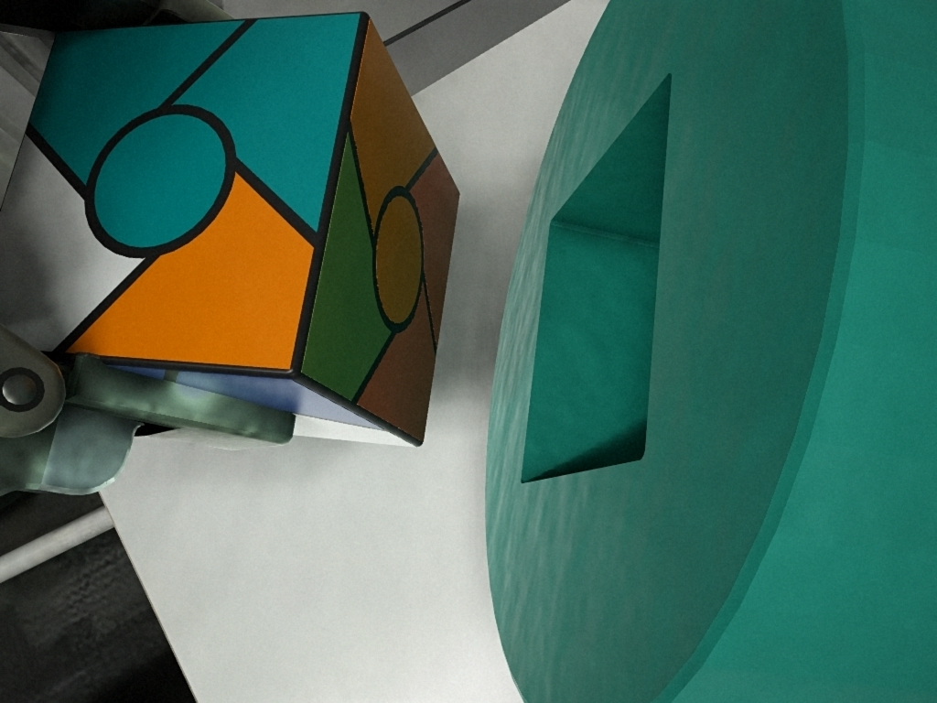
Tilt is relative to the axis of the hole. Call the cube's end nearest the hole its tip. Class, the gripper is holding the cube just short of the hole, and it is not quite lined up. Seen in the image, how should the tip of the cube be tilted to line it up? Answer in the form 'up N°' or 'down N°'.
down 9°
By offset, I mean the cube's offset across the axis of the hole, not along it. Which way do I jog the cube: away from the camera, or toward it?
away
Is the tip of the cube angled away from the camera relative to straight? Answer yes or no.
no
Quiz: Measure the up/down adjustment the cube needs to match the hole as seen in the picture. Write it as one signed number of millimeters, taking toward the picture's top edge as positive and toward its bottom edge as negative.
-2.0 mm
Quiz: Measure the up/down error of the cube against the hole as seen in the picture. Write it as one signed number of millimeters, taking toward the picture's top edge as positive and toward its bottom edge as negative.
+2.0 mm
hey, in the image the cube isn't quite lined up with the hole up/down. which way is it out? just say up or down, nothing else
up
